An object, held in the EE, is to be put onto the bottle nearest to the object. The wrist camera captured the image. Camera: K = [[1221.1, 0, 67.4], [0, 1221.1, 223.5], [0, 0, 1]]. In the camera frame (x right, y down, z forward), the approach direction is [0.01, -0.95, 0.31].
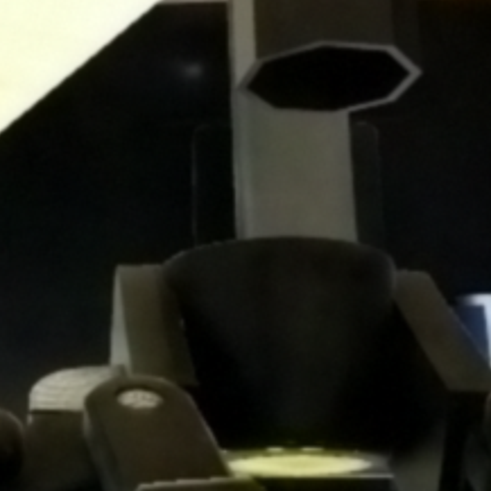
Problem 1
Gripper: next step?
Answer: Move the object 0.86 cm to the right and 0.19 cm away from the viewer. Then slide it straight on.
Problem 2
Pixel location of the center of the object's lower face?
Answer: x=274, y=270
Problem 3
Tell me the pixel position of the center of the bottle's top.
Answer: x=327, y=80
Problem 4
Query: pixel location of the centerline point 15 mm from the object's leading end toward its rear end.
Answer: x=279, y=378
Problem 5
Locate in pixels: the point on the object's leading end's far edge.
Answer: x=278, y=299
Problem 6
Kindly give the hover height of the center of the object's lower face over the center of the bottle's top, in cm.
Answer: 2.87
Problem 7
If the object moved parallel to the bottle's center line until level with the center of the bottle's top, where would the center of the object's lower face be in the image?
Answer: x=266, y=79
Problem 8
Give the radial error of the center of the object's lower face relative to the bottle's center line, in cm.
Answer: 0.88
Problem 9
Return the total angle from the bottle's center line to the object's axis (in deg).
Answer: 0
